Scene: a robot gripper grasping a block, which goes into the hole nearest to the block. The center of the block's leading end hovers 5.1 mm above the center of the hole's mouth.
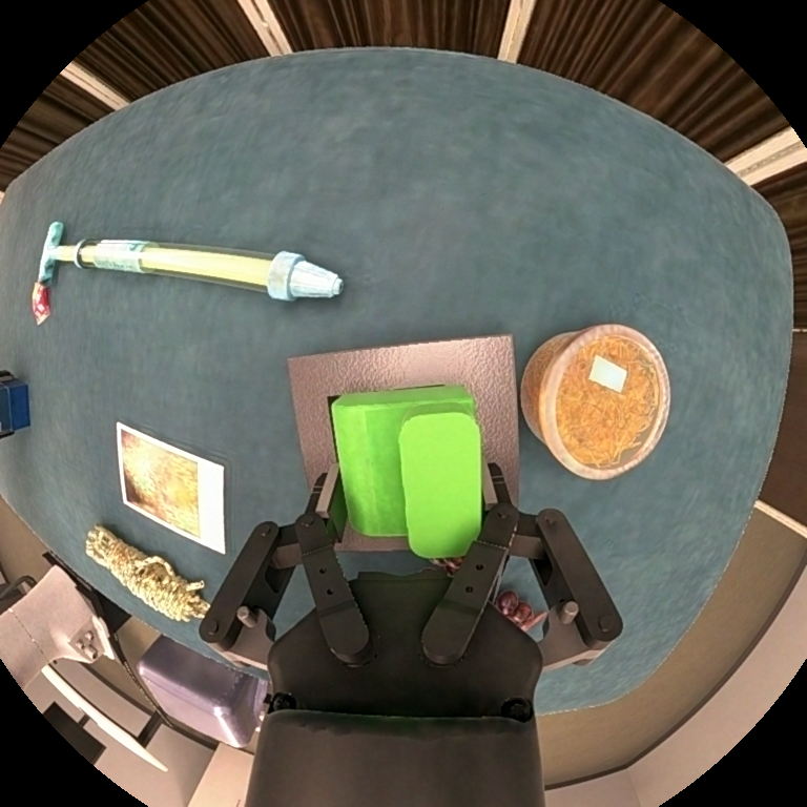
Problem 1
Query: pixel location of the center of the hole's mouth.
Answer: (391, 448)

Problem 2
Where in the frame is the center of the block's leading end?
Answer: (408, 447)

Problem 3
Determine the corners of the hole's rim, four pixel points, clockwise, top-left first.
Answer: (326, 396), (445, 384), (453, 496), (344, 503)

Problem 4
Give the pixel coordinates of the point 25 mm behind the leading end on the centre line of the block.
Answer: (405, 464)

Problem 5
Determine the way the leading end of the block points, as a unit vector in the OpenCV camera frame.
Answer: [0.06, -0.19, 0.98]

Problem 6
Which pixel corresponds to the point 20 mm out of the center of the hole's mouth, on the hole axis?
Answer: (387, 460)

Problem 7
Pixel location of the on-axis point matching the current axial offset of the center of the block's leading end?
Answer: (390, 451)

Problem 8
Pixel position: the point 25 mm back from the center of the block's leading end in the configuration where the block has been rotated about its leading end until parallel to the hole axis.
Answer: (405, 463)

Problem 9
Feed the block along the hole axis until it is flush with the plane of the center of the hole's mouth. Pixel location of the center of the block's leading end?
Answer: (408, 444)

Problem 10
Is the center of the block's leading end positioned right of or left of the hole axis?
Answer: right

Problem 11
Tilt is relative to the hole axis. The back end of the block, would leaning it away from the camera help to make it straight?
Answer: No

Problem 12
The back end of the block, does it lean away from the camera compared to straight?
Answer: Yes

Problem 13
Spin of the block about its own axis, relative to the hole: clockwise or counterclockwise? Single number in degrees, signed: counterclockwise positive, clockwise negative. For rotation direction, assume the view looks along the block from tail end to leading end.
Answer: -1.2

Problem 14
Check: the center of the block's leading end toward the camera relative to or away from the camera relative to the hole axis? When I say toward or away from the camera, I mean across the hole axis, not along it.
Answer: toward

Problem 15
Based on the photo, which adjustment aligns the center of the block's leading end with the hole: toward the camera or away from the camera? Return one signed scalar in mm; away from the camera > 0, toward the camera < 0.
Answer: 4.5
